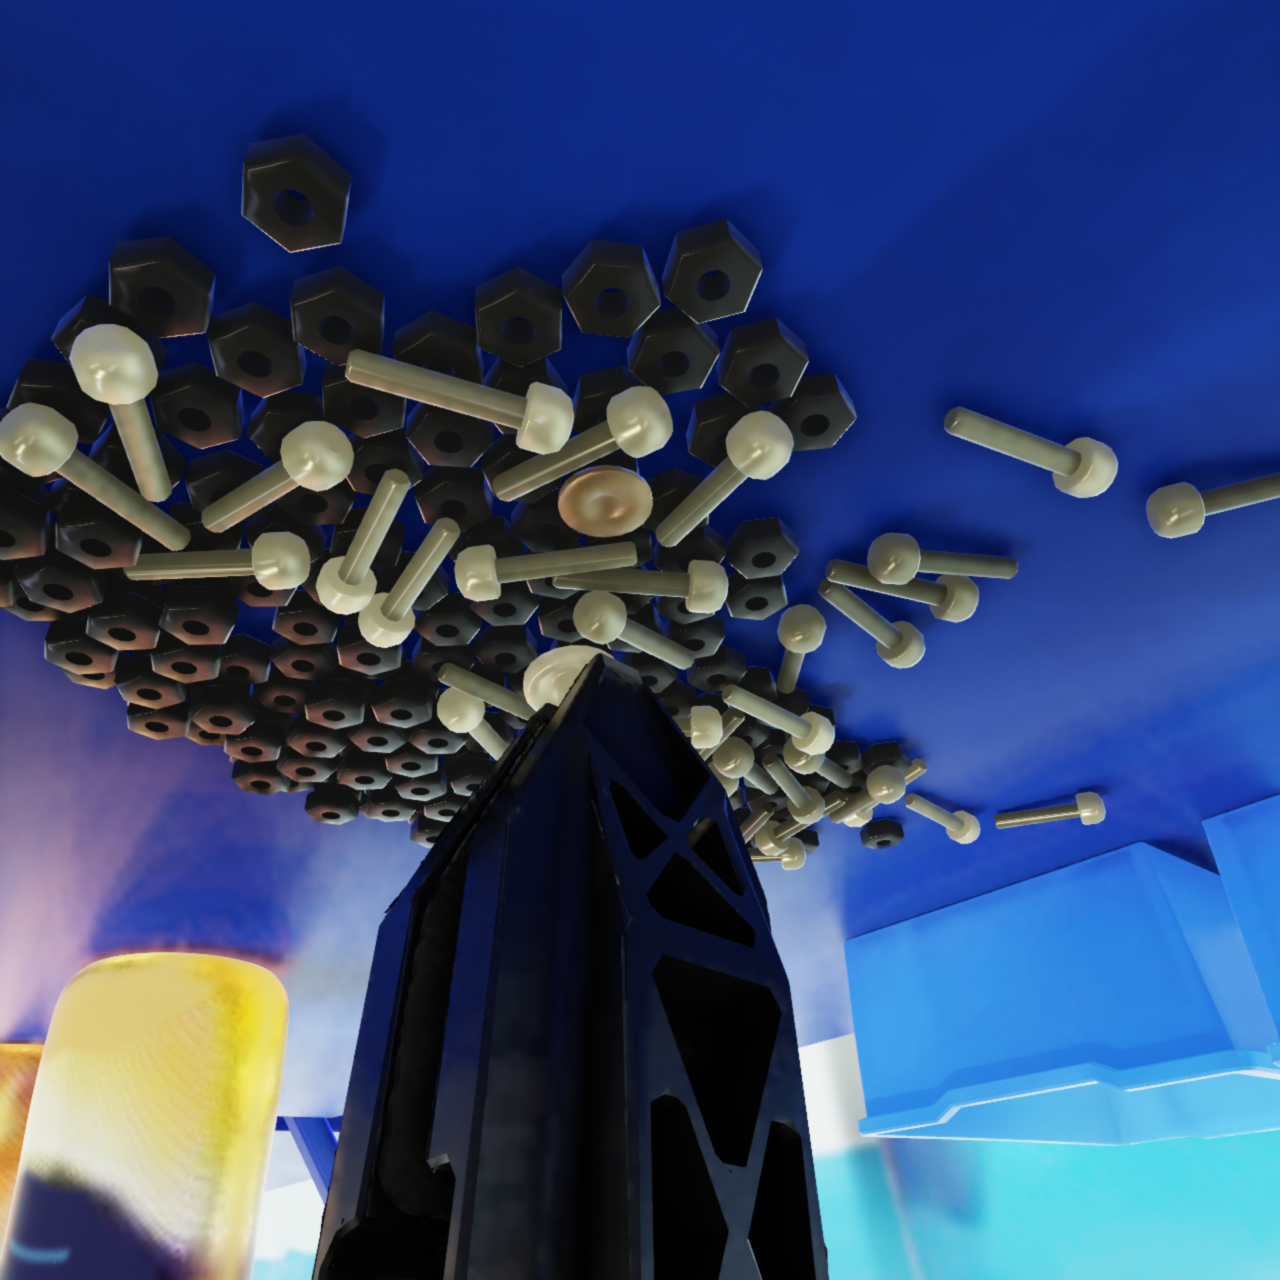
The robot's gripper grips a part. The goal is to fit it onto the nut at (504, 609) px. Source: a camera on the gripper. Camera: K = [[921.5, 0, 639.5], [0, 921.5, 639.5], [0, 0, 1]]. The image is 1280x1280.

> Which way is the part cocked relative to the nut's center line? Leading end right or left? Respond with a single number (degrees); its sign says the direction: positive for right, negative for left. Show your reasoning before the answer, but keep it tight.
Leading end at [572, 678]
10 mm back along its center line: [580, 746]
If it were straight, that would be at [573, 753]
The difference has a component of 6.4 px right
At about 8.97 px/mm, that's 6.4 / 8.97 = 0.7 mm
Its rear end leans asin(0.7 / 10) = 4° that way, so its leading end points left
Answer: -4

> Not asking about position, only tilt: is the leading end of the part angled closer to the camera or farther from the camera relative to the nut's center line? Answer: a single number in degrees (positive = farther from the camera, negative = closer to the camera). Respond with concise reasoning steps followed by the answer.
If it were straight, the part would be seen about 58° from end-on
It's seen about 50° from end-on
Its rear end leans 58 - 50 = 8° closer to the camera, so its leading end points farther from the camera
Answer: 8

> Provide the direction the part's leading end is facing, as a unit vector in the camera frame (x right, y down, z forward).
[-0.14, -0.73, 0.67]

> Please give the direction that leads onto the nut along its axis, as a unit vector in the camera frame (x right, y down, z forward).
[-0.06, -0.82, 0.56]

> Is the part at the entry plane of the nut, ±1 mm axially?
No

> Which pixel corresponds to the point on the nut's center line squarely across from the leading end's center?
[502, 680]

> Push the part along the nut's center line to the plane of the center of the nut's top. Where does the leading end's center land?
[570, 608]

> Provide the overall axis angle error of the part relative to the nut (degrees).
9°

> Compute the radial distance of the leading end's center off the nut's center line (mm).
8.2 mm
